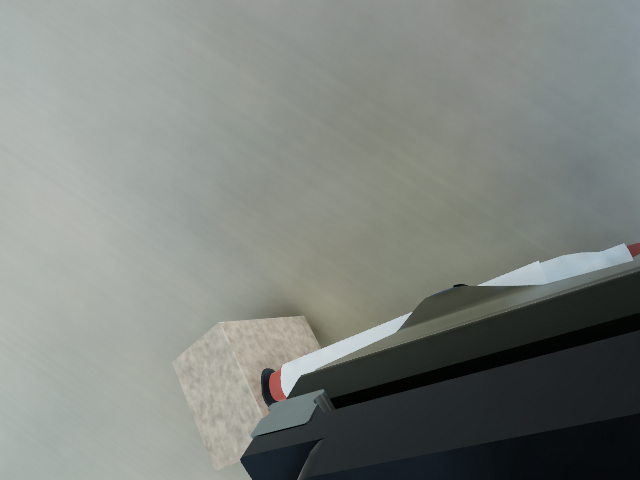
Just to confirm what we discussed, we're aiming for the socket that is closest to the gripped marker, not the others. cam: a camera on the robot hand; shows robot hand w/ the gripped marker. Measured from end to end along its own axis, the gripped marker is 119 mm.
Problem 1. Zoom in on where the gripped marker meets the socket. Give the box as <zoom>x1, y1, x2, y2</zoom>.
<zoom>220, 350, 320, 450</zoom>
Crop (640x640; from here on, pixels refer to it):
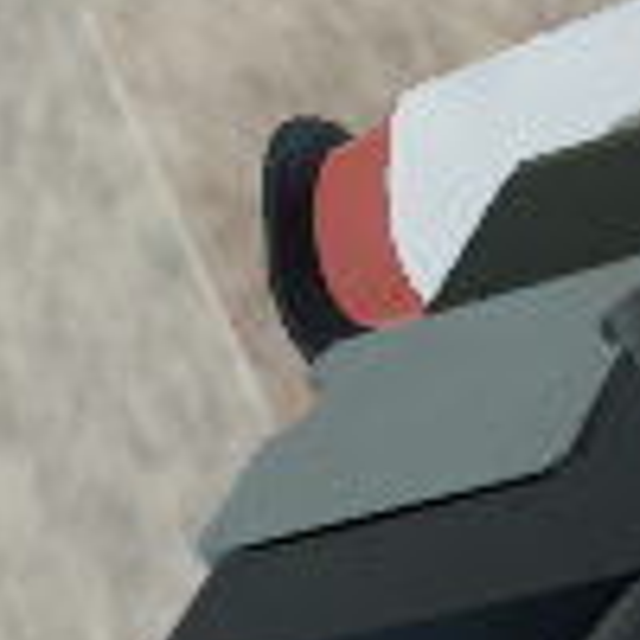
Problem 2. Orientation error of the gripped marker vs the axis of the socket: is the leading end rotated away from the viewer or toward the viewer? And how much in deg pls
toward, 3 deg
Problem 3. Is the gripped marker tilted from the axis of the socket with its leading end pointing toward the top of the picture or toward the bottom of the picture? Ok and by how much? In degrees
up, 12 deg
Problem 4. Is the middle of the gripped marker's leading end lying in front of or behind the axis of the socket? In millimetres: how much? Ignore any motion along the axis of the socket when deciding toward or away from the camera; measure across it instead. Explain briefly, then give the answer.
Leading end at x=359, y=245, socket at x=365, y=264
Gap along the axis ≈ 5.1 mm
Pushed straight in, it lands at x=297, y=289
Its miss has a component of 71.9 px toward the viewer
Scale that way ≈ 11.49 px/mm
Offset = 71.9 / 11.49 = 6.3 mm
Answer: in front, 6.3 mm
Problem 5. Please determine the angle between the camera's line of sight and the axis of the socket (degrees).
53 deg
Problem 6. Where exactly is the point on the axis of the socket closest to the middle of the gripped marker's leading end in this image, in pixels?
x=427, y=220
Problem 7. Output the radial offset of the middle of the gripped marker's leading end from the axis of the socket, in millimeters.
6.3 mm
